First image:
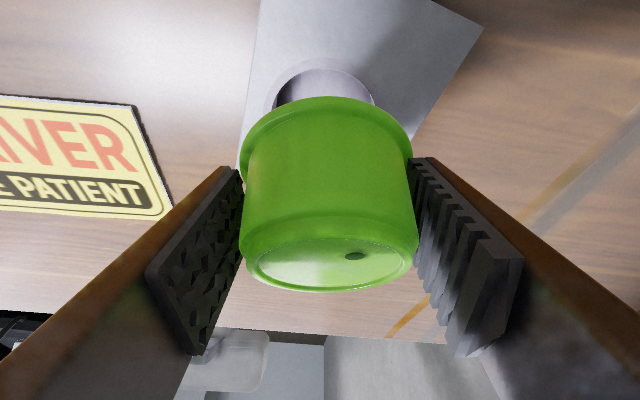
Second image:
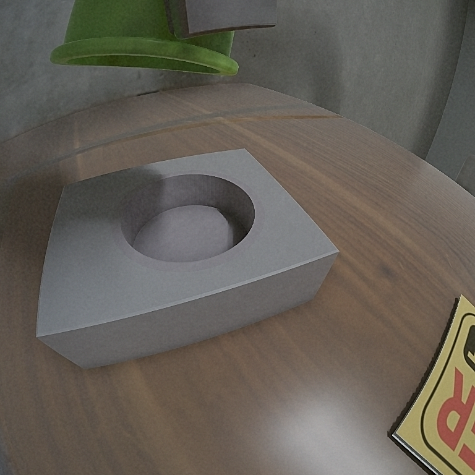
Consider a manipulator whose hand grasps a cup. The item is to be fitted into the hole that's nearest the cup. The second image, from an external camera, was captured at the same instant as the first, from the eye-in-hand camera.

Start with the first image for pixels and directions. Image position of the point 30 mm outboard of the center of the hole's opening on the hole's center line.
[322, 156]
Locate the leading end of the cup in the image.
[325, 170]
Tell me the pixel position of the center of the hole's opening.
[323, 126]
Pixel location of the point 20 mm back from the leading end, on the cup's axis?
[327, 228]
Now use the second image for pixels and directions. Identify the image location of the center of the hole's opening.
[186, 208]
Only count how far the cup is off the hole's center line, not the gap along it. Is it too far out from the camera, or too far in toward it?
Too far in toward the camera, 3 mm.
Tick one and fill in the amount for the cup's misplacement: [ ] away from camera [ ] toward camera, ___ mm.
Toward camera, 3 mm
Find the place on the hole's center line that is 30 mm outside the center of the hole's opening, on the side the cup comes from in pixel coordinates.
[180, 136]
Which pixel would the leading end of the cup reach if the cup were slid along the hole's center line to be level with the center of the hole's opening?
[163, 217]
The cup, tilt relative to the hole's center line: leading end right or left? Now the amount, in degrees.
12° left
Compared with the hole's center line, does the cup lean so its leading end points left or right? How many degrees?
12° left
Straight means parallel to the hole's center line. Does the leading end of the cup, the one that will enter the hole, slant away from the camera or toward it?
toward
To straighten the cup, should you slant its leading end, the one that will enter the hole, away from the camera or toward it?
away
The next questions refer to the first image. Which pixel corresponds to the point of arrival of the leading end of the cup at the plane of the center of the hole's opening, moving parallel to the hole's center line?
[326, 106]
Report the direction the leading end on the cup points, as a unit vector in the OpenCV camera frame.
[-0.01, -0.82, 0.57]
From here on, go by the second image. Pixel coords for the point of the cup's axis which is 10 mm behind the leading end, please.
[150, 29]
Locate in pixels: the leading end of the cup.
[143, 63]
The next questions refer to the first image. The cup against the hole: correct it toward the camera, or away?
away
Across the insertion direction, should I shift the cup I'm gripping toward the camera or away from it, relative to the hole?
I should shift it away from the camera.
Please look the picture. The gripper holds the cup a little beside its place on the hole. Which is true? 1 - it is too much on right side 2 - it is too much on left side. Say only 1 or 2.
1
